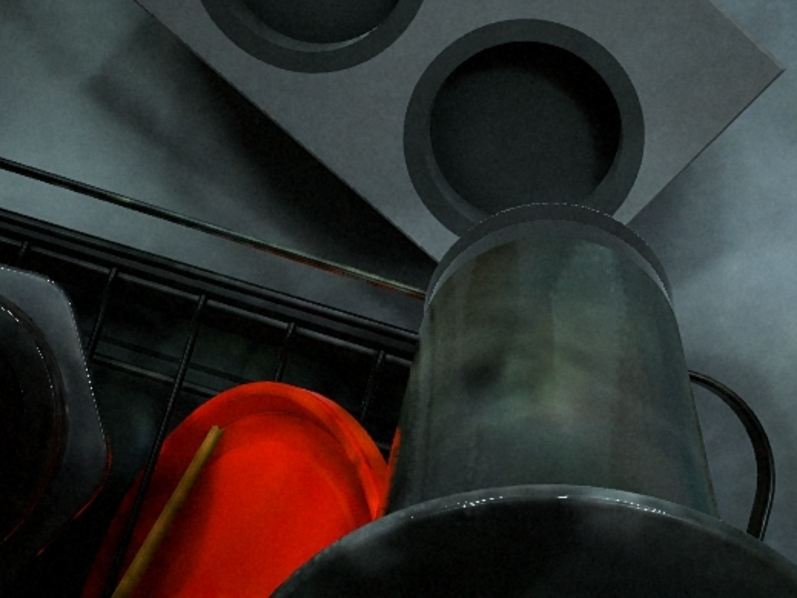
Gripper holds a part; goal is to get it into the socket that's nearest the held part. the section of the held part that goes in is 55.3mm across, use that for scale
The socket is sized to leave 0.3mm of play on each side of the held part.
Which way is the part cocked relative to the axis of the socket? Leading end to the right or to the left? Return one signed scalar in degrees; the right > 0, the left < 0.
-1

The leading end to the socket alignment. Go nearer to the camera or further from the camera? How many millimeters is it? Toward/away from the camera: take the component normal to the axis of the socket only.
20.4 mm nearer

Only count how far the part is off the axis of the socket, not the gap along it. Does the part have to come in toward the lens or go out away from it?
in

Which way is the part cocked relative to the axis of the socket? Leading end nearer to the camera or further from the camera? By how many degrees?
4 degrees nearer

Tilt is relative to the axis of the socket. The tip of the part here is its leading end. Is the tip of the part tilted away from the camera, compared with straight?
No
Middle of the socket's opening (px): (522, 140)
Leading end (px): (548, 317)
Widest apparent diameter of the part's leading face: 249 px
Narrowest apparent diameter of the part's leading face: 222 px
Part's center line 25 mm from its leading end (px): (548, 374)
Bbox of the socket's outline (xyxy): [424, 41, 622, 234]
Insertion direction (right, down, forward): [0.07, -0.31, 0.95]
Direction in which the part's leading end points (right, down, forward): [0.06, -0.38, 0.92]

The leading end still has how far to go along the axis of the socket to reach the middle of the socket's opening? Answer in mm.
Hard to tell when looking along the axis: roughly 55 to 87 mm. A side view would help.
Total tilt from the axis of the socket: 4 degrees
